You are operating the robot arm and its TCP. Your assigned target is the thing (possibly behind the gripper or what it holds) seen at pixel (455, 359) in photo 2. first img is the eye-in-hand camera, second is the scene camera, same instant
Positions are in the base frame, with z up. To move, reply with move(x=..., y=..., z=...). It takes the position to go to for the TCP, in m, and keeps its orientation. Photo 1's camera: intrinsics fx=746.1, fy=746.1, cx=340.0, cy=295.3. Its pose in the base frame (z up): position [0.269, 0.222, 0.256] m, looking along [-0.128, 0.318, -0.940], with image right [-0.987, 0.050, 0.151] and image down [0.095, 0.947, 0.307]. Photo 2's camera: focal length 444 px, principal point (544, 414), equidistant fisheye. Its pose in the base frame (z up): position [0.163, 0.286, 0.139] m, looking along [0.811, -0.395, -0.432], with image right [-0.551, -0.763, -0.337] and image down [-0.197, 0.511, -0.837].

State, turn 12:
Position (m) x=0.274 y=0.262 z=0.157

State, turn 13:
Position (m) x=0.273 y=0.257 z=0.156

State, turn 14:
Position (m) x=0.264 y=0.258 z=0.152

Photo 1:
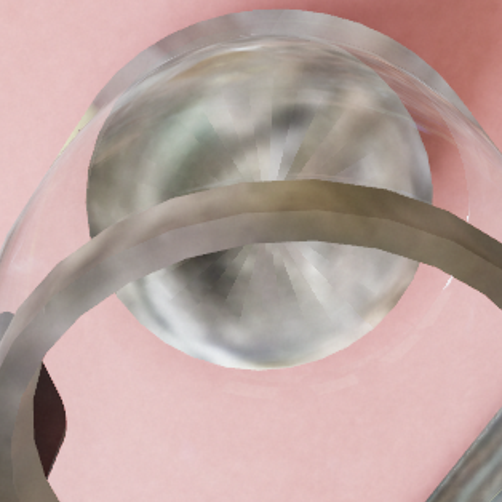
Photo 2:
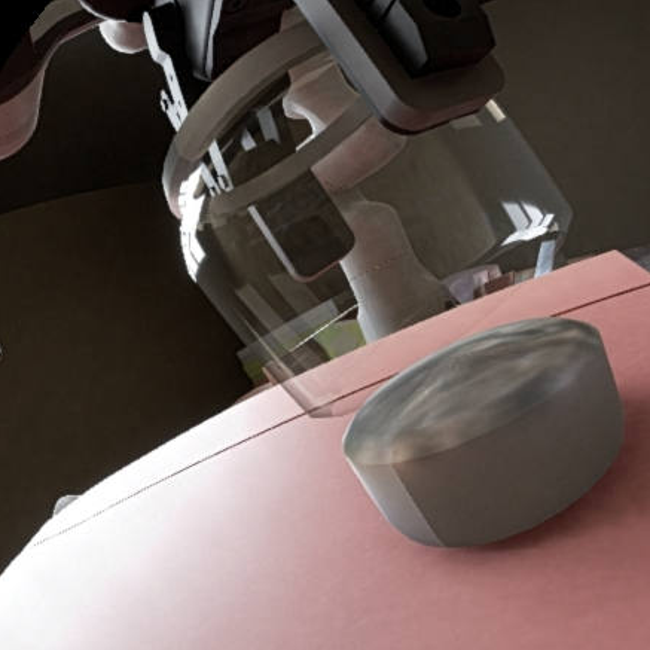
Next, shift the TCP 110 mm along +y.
move(x=0.264, y=0.368, z=0.152)
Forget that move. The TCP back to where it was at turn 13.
move(x=0.273, y=0.257, z=0.156)
